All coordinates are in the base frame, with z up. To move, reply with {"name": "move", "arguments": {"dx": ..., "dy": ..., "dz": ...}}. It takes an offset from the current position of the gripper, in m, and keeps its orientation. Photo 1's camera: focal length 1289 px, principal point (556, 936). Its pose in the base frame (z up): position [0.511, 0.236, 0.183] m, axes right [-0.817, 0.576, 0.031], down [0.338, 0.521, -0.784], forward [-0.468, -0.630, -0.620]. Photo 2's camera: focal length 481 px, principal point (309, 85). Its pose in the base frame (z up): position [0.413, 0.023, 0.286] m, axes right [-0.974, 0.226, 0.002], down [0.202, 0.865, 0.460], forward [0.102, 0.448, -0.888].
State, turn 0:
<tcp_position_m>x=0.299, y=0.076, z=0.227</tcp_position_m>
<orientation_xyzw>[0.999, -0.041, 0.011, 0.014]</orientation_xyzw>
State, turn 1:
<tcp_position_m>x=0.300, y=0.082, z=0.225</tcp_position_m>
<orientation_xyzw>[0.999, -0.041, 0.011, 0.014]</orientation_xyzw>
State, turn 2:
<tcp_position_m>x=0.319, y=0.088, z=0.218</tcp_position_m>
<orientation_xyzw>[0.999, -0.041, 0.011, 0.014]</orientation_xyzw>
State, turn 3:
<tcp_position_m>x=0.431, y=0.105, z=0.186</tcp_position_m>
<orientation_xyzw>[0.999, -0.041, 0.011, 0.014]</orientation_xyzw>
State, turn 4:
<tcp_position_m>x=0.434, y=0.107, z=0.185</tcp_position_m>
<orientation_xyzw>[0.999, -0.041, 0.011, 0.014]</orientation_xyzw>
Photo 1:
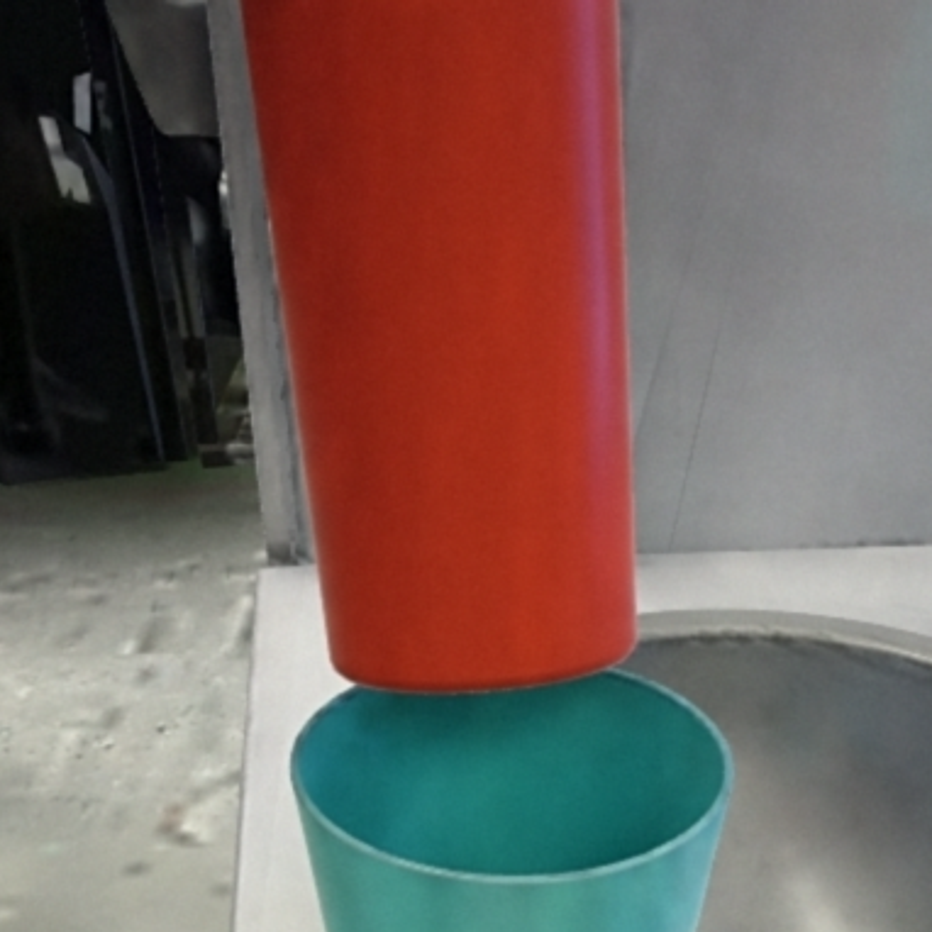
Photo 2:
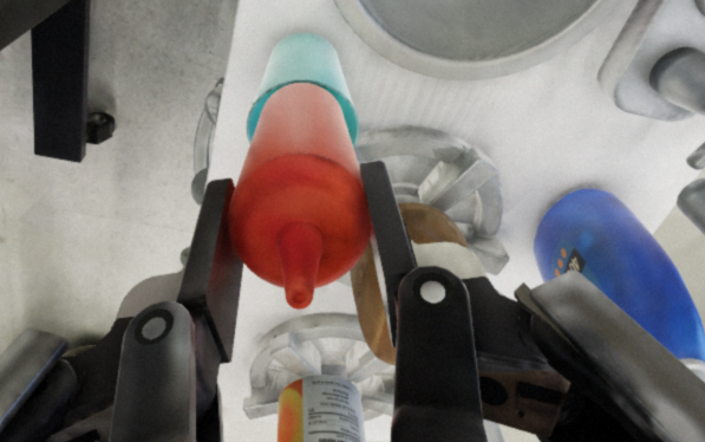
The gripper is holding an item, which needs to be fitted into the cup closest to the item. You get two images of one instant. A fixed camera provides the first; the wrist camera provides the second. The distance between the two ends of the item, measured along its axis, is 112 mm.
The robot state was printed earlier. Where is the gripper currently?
x=0.434, y=0.107, z=0.185
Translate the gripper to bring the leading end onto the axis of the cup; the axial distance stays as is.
{"name": "move", "arguments": {"dx": 0.002, "dy": 0.008, "dz": 0.000}}
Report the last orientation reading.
[0.999, -0.041, 0.011, 0.014]
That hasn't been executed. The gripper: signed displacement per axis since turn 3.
x=0.003, y=0.002, z=-0.001
